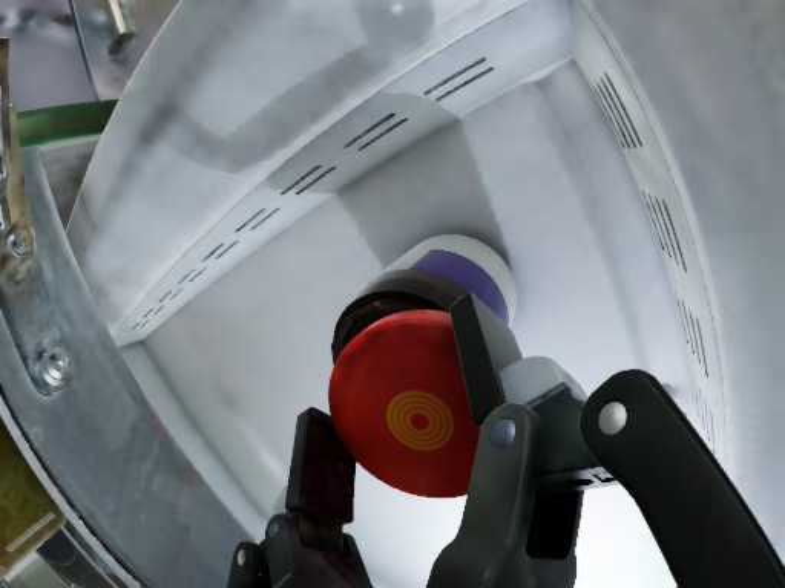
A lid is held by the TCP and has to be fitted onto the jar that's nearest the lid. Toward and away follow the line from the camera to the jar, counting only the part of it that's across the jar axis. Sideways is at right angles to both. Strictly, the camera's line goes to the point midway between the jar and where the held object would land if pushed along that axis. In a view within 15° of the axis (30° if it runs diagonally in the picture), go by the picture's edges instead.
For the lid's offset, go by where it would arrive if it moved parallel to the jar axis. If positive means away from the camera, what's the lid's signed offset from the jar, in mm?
-12.1 mm
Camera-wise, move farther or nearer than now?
Farther
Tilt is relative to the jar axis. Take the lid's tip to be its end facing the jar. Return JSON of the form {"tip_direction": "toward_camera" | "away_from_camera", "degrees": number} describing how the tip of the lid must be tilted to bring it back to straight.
{"tip_direction": "toward_camera", "degrees": 10}
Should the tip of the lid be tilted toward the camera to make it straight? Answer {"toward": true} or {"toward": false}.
{"toward": true}
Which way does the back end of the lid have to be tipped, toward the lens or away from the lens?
Away from the lens
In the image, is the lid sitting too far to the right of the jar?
Yes
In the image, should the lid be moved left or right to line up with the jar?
Left
